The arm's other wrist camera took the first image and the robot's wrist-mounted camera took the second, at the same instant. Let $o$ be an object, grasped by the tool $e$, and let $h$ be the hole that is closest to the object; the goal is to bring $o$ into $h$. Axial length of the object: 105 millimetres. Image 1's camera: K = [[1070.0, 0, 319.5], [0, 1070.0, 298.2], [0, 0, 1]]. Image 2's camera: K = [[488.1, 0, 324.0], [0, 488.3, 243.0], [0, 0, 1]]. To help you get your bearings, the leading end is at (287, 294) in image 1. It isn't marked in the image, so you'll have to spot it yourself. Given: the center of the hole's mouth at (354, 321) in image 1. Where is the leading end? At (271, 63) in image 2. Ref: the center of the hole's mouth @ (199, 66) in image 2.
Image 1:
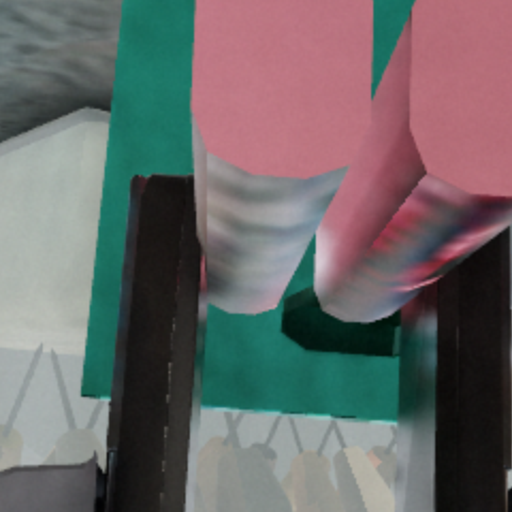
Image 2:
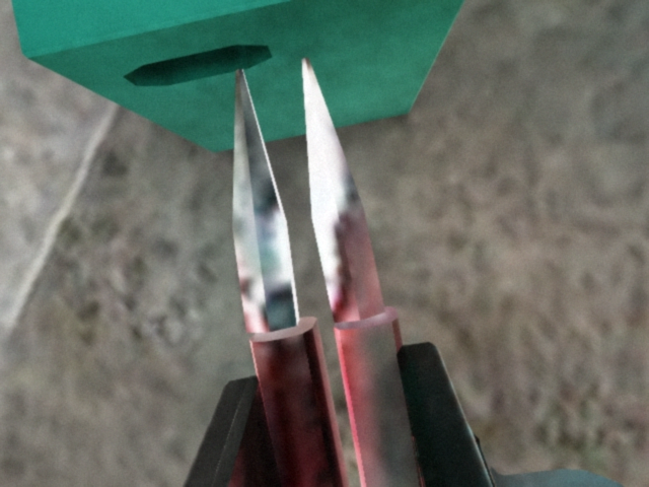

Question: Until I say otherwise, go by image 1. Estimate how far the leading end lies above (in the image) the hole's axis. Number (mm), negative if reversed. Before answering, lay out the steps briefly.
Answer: Leading end at (287, 294), hole at (354, 321)
Gap along the axis ≈ 0.7 mm
Pushed straight in, it lands at (286, 294)
Its miss has a component of 25.4 px up in the image
Scale that way ≈ 6.52 px/mm
Offset = 25.4 / 6.52 = 3.9 mm
=> 3.9

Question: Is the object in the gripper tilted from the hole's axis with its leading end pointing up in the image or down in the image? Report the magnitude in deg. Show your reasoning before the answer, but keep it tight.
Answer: Leading end at (287, 294)
50 mm back along its center line: (319, 232)
If it were straight, that would be at (314, 238)
The difference has a component of 5.7 px up in the image
At about 9.36 px/mm, that's 5.7 / 9.36 = 0.6 mm
Its tail end leans asin(0.6 / 50) = 1° that way, so its leading end points down in the image
=> Down, 1°

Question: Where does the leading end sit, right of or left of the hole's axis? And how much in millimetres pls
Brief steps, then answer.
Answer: Leading end at (287, 294), hole at (354, 321)
Gap along the axis ≈ 0.7 mm
Pushed straight in, it lands at (286, 294)
Its miss has a component of 67.4 px left
Scale that way ≈ 6.54 px/mm
Offset = 67.4 / 6.54 = 10.3 mm
=> Left, 10.3 mm

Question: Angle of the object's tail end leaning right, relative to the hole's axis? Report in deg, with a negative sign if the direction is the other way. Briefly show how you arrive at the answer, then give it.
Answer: Leading end at (287, 294)
50 mm back along its center line: (319, 232)
If it were straight, that would be at (314, 238)
The difference has a component of 4.0 px right
At about 9.46 px/mm, that's 4.0 / 9.46 = 0.4 mm
Its tail end leans asin(0.4 / 50) = 0° that way
=> 0
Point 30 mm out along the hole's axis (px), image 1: (383, 298)
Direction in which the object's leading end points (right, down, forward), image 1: [-0.10, 0.13, 0.99]
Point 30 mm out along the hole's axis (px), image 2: (236, 261)
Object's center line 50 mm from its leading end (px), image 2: (328, 374)
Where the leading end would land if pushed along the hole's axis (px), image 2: (270, 59)
